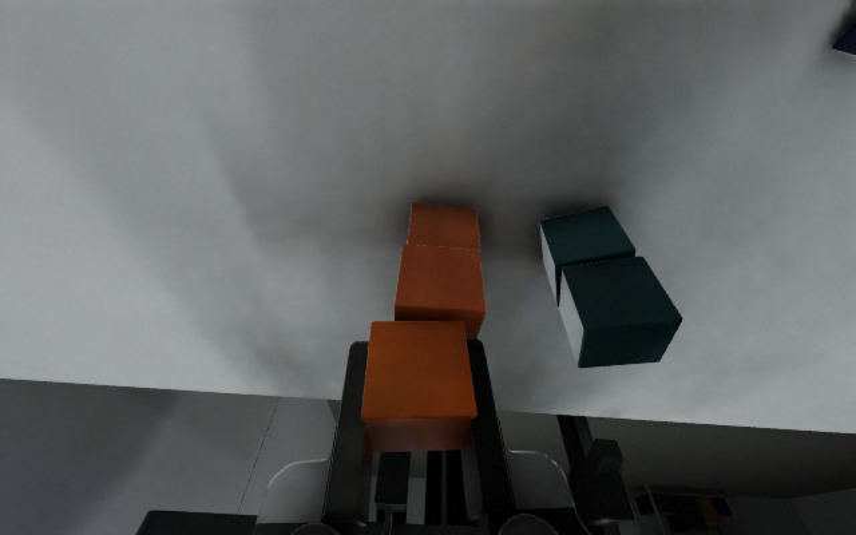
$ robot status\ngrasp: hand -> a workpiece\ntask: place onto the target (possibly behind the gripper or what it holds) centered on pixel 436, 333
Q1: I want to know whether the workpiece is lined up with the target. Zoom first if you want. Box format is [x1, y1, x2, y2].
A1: [310, 220, 570, 480]
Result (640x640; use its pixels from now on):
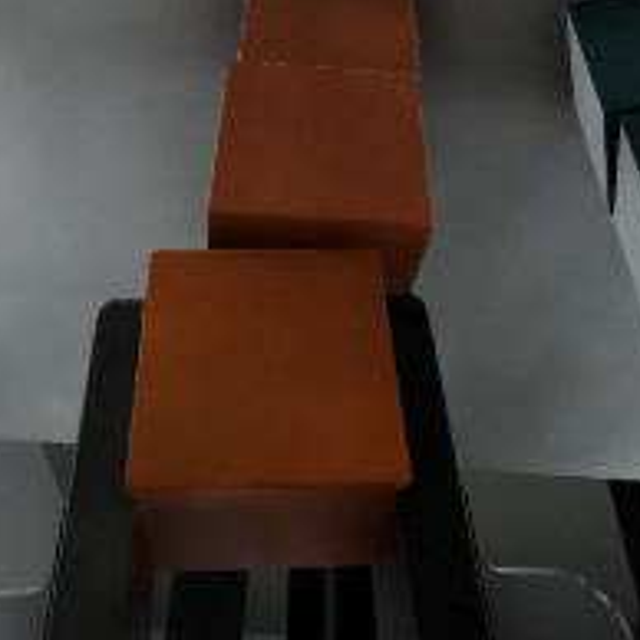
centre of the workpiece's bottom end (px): (261, 307)
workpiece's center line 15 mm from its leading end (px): (264, 428)
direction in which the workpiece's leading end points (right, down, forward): [-0.05, -0.70, 0.71]
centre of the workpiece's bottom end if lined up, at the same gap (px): (310, 299)
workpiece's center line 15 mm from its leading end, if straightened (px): (253, 429)
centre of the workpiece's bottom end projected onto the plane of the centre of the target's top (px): (262, 289)

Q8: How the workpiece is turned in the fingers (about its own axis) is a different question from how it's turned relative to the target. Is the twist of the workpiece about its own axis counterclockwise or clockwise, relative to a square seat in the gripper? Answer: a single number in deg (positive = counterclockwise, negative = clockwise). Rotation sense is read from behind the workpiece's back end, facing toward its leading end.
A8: -1

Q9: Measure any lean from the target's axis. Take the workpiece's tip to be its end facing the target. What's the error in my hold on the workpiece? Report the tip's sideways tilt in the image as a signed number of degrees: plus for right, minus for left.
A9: -5°

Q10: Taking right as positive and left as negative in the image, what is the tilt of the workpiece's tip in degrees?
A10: -5°
